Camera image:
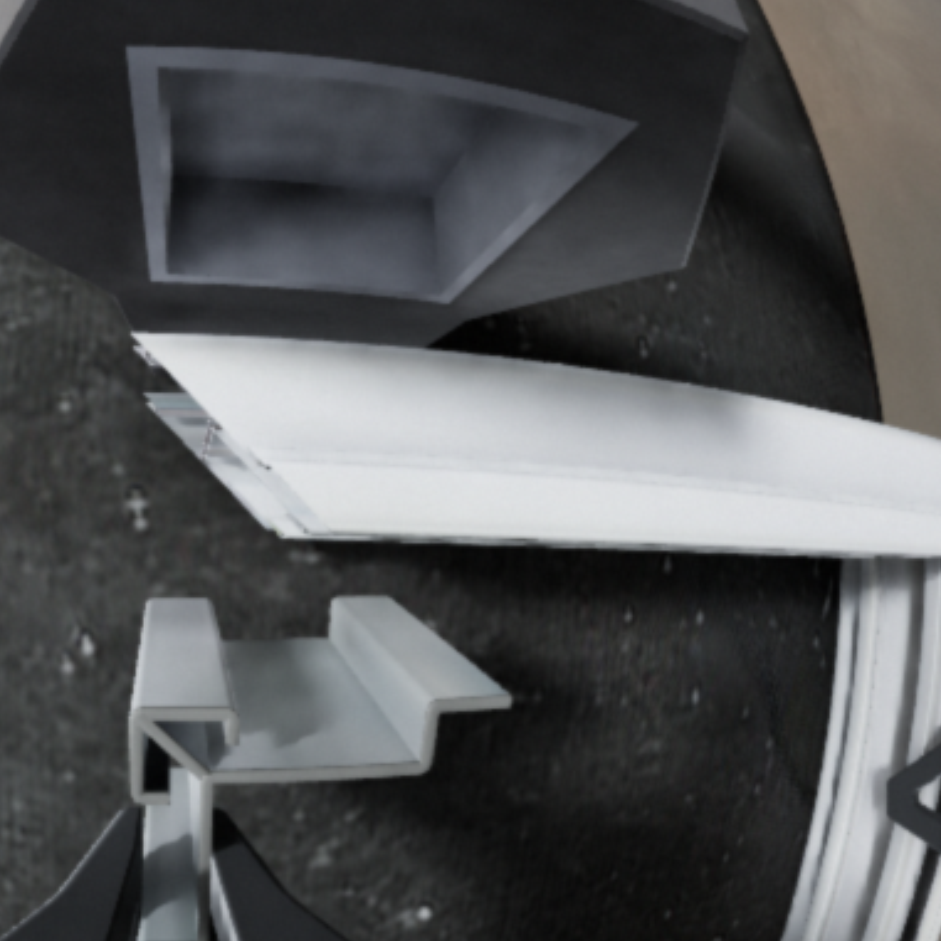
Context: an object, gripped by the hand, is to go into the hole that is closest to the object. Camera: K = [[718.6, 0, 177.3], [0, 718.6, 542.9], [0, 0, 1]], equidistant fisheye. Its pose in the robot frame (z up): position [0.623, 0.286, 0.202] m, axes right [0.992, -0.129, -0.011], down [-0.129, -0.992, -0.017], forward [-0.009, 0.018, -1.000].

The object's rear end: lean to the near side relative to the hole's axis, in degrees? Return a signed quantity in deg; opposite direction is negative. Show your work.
Leading end at (293, 638)
30 mm back along its center line: (284, 805)
If it were straight, that would be at (282, 818)
The difference has a component of 10.7 px to the far side
At about 2.02 px/mm, that's 10.7 / 2.02 = 5.3 mm
Its rear end leans asin(5.3 / 30) = 10° that way, so its leading end points to the near side
So: -10

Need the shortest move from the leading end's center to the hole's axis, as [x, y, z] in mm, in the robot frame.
[3.2, -0.5, 18.5]

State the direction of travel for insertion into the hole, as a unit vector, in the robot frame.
[0.17, 0.99, 0.00]

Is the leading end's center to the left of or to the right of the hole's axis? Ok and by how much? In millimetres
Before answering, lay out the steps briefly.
Leading end at (293, 638), hole at (342, 208)
Gap along the axis ≈ 62.9 mm
Pushed straight in, it lands at (300, 256)
Its miss has a component of 42.4 px left
Scale that way ≈ 6.41 px/mm
Offset = 42.4 / 6.41 = 6.6 mm
So: 6.6 mm left

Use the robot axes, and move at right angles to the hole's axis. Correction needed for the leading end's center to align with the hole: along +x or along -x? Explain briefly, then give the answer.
Move right ≈ 6.6 mm, along [0.97, -0.16, 0.18]
Move to the far side ≈ -17.6 mm, along [0.18, -0.03, -0.98]
x: 6.6 × 0.97 + -17.6 × 0.18 = 3.2 mm
So: +x

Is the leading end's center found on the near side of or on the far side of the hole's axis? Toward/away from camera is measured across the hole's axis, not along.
Far side

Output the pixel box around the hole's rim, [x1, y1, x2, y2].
[157, 67, 603, 295]

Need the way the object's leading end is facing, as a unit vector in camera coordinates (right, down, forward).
[0.00, -0.99, -0.16]

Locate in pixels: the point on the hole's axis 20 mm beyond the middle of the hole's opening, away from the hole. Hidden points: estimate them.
(345, 336)

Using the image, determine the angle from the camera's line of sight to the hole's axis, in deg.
62
